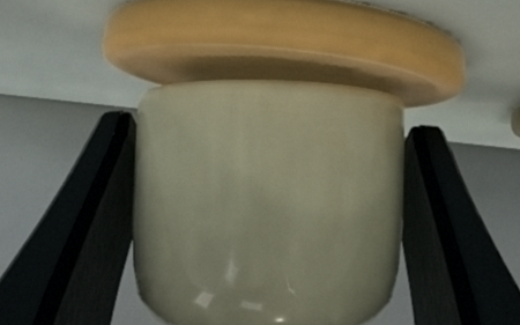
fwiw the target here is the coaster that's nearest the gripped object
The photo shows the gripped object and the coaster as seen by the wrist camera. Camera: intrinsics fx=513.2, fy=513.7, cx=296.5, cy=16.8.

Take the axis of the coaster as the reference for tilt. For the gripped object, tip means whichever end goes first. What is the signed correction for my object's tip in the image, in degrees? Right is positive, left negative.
4°
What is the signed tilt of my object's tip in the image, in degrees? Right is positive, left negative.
-4°
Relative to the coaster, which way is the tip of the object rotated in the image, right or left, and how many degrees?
Left, 4 degrees
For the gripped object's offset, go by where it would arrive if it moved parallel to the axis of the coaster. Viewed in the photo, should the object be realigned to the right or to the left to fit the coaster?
Right
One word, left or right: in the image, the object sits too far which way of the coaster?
left
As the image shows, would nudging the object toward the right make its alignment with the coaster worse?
No
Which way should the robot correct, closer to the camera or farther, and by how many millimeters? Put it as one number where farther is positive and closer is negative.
-3.2 mm
